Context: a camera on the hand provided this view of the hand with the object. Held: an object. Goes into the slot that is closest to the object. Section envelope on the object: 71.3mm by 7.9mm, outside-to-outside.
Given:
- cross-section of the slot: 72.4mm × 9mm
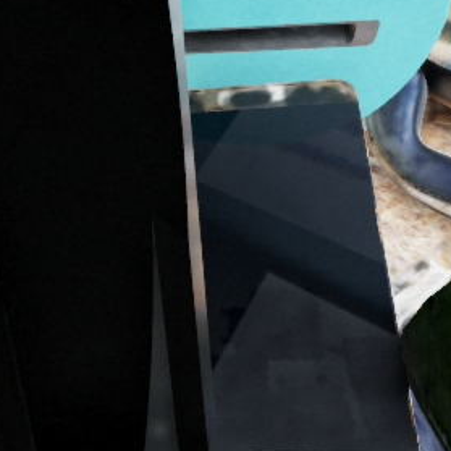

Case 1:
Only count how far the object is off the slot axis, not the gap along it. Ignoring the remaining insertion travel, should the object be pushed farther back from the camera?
No.
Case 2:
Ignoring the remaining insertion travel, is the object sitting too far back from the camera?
Yes.
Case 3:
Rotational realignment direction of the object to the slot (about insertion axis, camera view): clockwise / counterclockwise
clockwise
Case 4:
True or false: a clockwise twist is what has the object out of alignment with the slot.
False
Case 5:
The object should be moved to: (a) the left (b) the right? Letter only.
b
